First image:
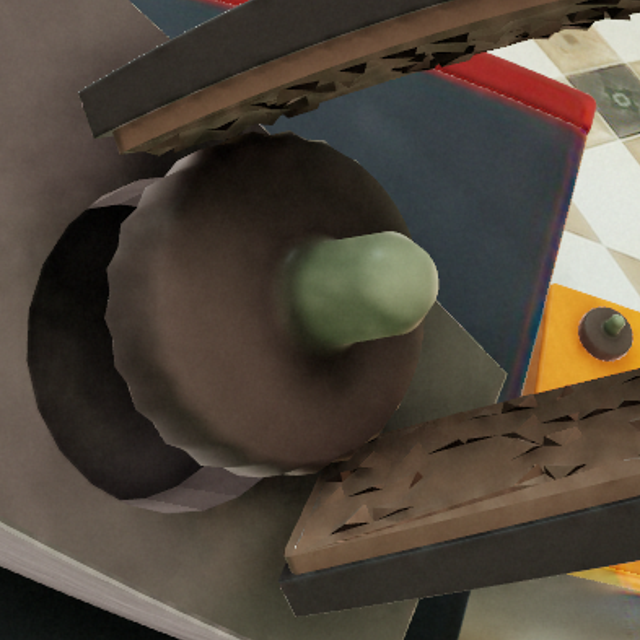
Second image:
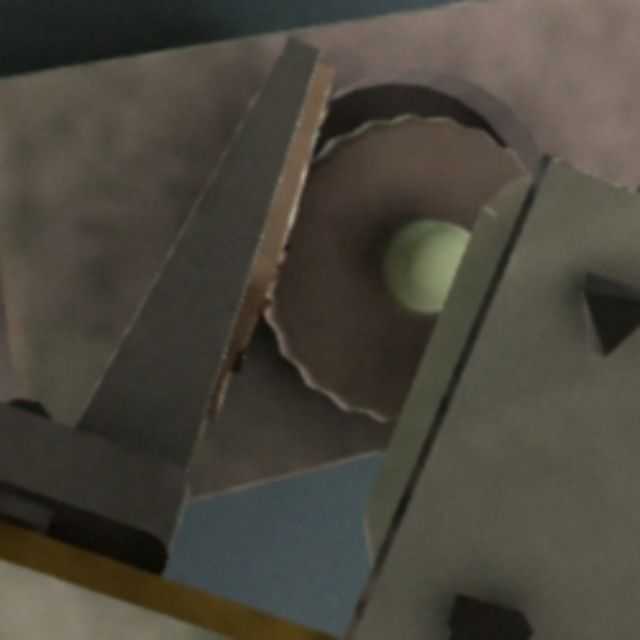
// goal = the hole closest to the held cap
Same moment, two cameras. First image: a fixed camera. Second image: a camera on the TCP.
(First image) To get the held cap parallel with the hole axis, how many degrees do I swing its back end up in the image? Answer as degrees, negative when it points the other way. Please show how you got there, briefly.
Leading end at x=252, y=308
20 mm back along its center line: x=379, y=285
If it were straight, that would be at x=378, y=288
The difference has a component of 3.2 px up in the image
At about 11.11 px/mm, that's 3.2 / 11.11 = 0.3 mm
Its back end leans asin(0.3 / 20) = 1° that way, so its leading end points down in the image
Final answer: -1
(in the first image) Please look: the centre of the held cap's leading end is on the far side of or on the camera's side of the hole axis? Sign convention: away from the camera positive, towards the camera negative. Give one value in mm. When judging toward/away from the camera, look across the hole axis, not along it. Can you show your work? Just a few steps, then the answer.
Leading end at x=252, y=308, hole at x=187, y=342
Gap along the axis ≈ 4.4 mm
Pushed straight in, it lands at x=230, y=312
Its miss has a component of 47.4 px away from the camera
Scale that way ≈ 7.72 px/mm
Offset = 47.4 / 7.72 = 6.1 mm
Final answer: 6.1
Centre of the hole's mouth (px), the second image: x=415, y=212
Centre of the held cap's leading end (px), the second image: x=406, y=264
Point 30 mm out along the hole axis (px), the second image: x=462, y=201
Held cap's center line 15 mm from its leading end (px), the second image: x=429, y=265
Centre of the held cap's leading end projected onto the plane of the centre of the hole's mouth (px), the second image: x=401, y=264
